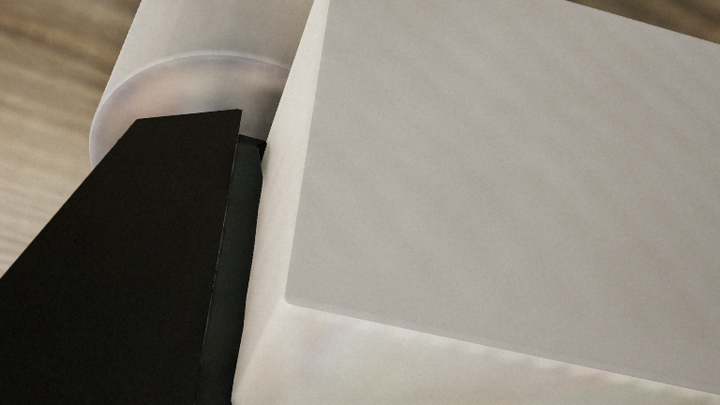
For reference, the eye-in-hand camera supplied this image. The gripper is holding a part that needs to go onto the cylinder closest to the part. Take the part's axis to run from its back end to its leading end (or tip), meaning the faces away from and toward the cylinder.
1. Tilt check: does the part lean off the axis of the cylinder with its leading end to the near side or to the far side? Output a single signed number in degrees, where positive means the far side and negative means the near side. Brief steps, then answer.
If it were straight, the part would be seen about 45° from end-on
It's seen about 54° from end-on
Its back end leans 54 - 45 = 9° to the far side, so its leading end points to the near side
Answer: -9

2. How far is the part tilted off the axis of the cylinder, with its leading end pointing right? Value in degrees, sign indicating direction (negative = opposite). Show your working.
Leading end at (399, 227)
10 mm back along its center line: (393, 317)
If it were straight, that would be at (399, 307)
The difference has a component of 4.2 px left
At about 11.18 px/mm, that's 4.2 / 11.18 = 0.4 mm
Its back end leans asin(0.4 / 10) = 2° that way, so its leading end points right
Answer: 2

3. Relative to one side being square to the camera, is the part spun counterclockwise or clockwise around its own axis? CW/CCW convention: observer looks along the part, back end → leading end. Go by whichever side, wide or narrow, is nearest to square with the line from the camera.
Clockwise

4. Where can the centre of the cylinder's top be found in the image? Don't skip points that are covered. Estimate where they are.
(233, 175)

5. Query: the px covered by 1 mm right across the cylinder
10.0

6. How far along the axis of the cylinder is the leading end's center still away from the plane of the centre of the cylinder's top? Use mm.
5.3 mm

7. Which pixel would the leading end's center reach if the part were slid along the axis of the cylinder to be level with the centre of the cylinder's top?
(399, 189)

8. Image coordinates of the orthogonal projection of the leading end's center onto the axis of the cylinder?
(225, 212)

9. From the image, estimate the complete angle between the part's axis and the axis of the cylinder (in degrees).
9
